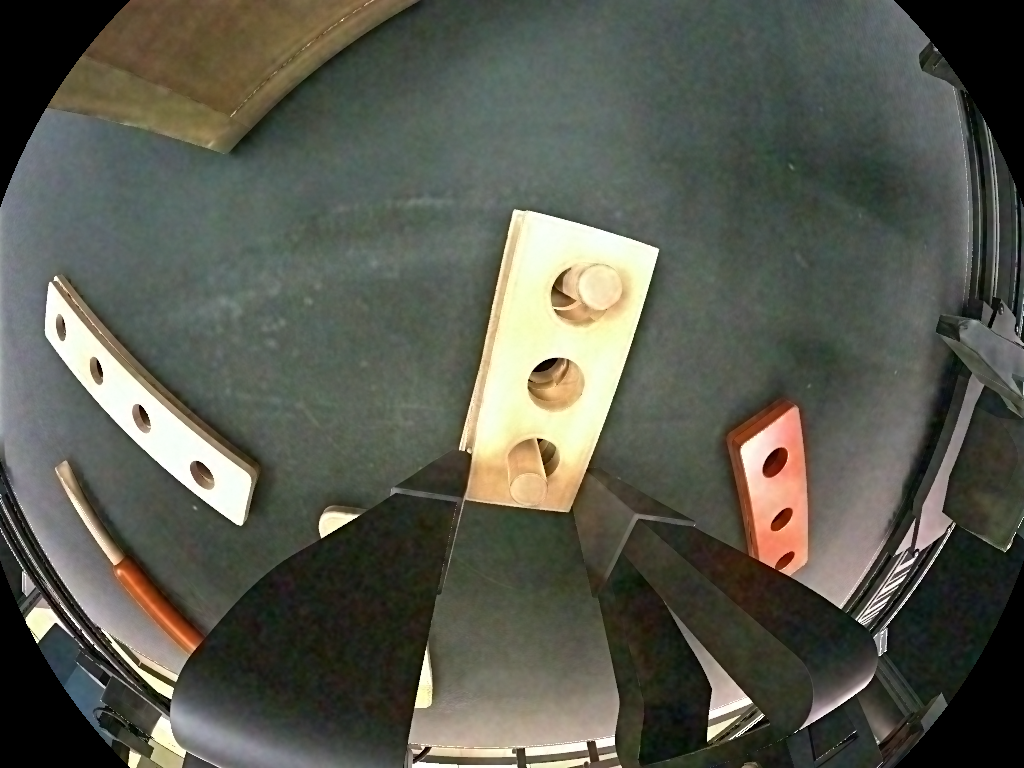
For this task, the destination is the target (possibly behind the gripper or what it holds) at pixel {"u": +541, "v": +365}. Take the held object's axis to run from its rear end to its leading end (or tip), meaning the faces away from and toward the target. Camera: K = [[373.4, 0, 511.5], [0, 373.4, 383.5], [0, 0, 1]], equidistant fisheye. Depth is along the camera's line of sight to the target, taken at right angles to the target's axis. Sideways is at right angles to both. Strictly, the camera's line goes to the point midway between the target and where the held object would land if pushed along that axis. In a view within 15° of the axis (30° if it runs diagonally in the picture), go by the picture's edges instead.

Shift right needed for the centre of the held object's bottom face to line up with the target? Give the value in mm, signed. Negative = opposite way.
-0.4

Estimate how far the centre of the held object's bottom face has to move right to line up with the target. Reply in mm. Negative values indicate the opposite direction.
-0.4

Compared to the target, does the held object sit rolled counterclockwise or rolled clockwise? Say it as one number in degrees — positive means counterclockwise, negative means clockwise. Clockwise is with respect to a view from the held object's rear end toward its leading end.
0

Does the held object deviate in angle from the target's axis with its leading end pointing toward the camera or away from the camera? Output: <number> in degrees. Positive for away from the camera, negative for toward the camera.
-4

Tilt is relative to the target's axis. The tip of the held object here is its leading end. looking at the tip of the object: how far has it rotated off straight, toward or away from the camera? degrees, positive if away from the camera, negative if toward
-4°

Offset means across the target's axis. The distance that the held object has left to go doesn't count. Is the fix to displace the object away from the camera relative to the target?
No

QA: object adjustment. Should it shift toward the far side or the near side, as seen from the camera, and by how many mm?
Near side, 2.0 mm
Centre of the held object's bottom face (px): (550, 378)
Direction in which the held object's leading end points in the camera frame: [-0.07, -0.39, 0.92]
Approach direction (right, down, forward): [-0.06, -0.33, 0.94]
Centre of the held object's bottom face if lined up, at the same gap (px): (544, 372)
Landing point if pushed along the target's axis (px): (546, 372)
